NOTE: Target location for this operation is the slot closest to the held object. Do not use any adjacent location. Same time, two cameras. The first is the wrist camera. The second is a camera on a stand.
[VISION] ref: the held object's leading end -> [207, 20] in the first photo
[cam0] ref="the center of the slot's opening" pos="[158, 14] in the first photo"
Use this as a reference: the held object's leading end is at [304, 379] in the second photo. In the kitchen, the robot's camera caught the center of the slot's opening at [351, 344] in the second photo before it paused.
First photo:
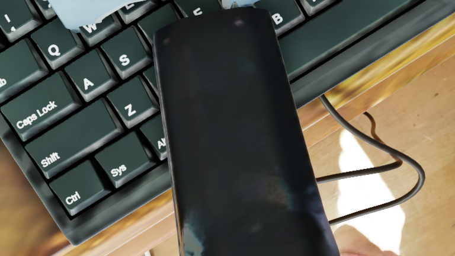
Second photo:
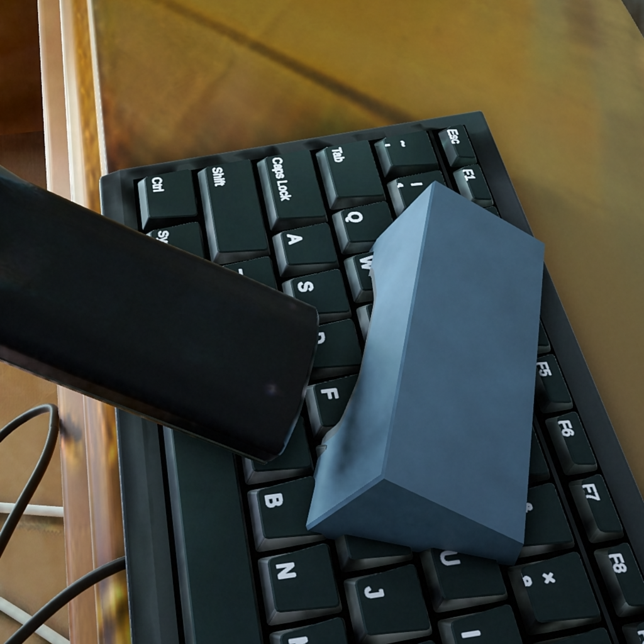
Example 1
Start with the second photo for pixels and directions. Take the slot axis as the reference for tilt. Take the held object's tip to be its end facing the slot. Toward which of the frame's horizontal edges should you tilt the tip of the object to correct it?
Toward the bottom edge
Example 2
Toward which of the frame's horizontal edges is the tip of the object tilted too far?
Toward the top edge
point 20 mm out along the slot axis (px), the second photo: [289, 313]
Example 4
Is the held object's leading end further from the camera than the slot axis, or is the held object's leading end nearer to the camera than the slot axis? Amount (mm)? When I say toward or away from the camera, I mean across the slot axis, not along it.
nearer, 16.1 mm
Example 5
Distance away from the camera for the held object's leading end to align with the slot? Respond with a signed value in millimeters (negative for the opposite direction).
+16.1
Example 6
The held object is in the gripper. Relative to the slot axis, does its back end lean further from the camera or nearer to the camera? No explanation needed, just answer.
further
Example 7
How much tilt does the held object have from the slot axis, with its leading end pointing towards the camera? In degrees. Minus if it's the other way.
+2
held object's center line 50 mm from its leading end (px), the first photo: [226, 127]
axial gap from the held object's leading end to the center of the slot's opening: 12.6 mm
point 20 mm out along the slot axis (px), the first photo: [162, 49]
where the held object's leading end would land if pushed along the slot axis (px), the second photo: [345, 399]
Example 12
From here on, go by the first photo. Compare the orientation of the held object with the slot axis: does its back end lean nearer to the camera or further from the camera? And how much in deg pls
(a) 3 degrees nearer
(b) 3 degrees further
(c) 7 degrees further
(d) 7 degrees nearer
b
